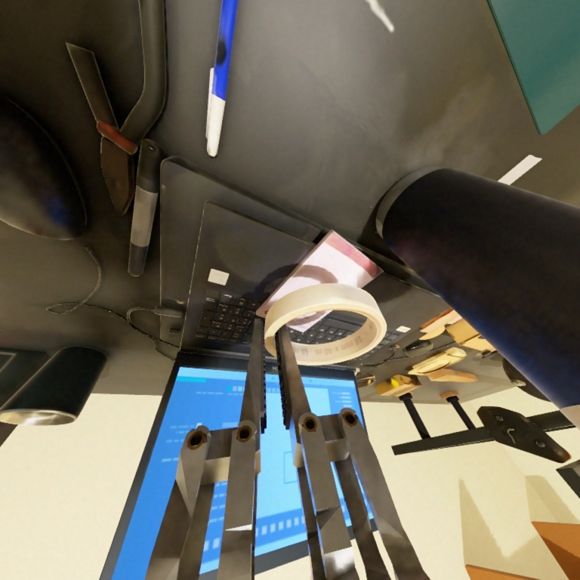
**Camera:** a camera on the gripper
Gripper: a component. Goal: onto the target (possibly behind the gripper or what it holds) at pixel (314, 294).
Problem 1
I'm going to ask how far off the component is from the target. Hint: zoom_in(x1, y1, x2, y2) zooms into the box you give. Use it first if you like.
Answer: zoom_in(180, 110, 470, 400)
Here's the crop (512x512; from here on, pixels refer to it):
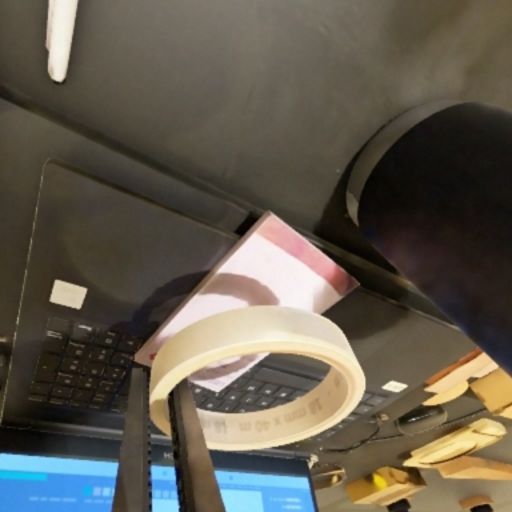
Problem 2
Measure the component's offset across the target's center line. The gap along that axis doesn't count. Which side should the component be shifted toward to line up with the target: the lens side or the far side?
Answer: the far side
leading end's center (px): (247, 373)
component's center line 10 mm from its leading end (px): (250, 390)
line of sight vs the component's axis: 55 degrees
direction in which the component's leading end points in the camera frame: [-0.02, -0.69, 0.72]
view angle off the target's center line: 48 degrees
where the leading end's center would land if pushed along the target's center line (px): (227, 301)
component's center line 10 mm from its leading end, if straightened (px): (251, 390)
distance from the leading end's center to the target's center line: 24.9 mm
